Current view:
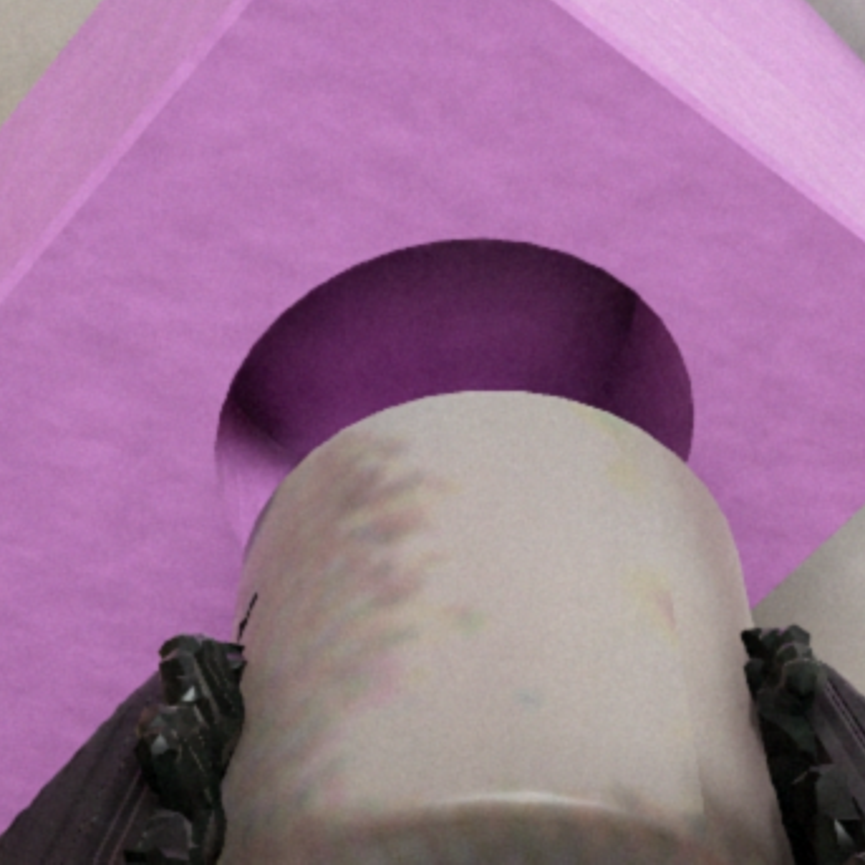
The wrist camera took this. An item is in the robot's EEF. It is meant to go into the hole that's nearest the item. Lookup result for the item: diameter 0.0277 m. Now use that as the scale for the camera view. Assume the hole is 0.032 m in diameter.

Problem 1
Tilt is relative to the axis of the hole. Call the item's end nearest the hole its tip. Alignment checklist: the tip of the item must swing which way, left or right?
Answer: left
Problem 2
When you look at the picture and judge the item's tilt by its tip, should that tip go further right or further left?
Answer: The tip should go further left.
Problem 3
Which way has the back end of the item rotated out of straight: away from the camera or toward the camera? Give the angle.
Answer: Toward the camera, 2°
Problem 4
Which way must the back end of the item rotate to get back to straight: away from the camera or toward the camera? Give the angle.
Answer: Away from the camera, 2°
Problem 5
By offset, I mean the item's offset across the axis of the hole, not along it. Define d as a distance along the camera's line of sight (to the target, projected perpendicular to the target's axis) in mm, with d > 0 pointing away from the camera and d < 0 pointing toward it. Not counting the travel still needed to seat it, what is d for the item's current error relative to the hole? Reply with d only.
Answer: -6
